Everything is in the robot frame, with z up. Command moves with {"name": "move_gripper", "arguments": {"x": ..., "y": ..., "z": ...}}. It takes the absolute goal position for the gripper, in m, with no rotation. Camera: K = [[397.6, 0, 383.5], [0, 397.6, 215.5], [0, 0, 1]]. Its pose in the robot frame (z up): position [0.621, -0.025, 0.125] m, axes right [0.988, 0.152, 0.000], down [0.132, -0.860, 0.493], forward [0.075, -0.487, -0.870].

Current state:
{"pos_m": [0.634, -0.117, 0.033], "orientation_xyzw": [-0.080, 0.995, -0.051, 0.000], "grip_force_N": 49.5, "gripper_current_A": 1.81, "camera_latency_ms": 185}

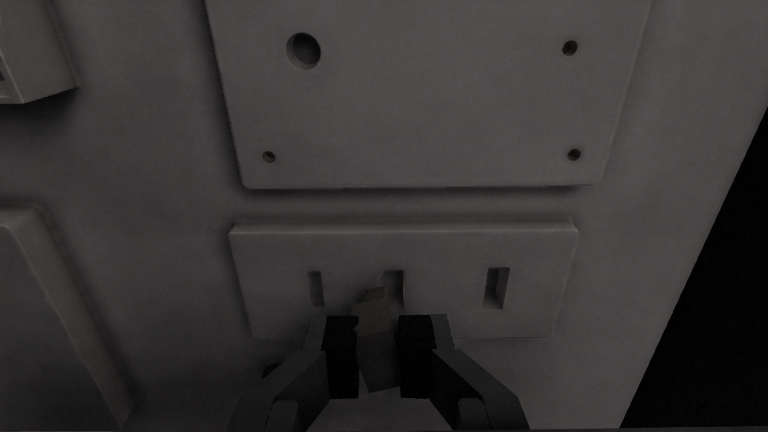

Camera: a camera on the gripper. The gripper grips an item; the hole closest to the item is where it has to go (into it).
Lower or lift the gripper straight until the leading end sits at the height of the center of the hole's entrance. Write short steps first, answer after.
Now at [0.634, -0.117, 0.033]
Move by [0.000, 0.000, -0.007]
x: 0.634 + 0.000 = 0.634
y: -0.117 + 0.000 = -0.117
z: 0.033 - 0.007 = 0.026
Answer: {"name": "move_gripper", "arguments": {"x": 0.634, "y": -0.117, "z": 0.026}}
